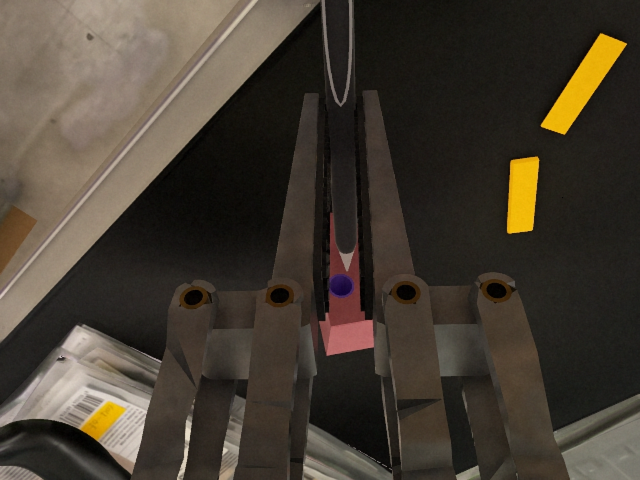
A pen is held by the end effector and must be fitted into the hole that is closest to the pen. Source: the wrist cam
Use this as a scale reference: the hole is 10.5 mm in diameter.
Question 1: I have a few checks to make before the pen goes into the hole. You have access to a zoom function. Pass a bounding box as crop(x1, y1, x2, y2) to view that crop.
crop(280, 220, 400, 340)
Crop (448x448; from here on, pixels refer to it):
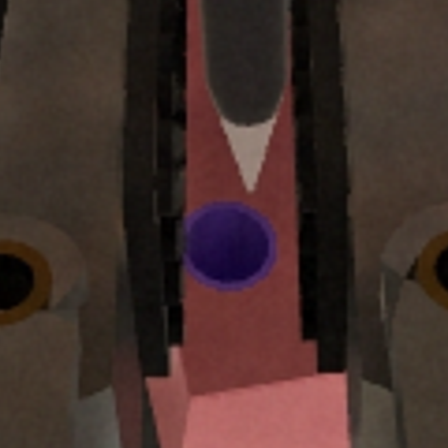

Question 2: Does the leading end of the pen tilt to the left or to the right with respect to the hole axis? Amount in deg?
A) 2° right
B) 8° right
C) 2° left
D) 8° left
B

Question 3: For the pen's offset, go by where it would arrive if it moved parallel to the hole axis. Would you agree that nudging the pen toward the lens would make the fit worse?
Yes

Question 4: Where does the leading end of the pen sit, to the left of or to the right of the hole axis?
right

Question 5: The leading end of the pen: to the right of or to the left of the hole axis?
right

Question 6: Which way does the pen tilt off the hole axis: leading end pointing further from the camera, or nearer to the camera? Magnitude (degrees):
nearer, 9°

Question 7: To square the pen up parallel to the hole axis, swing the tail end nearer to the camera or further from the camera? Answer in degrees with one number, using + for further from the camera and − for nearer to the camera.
-9
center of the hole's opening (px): (227, 245)
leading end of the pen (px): (250, 189)
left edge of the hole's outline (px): (185, 237)
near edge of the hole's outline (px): (221, 282)
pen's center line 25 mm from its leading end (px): (245, 39)
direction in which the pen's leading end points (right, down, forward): [0.06, 0.68, 0.73]
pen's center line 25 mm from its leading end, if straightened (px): (271, 71)
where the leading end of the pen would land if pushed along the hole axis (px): (238, 259)
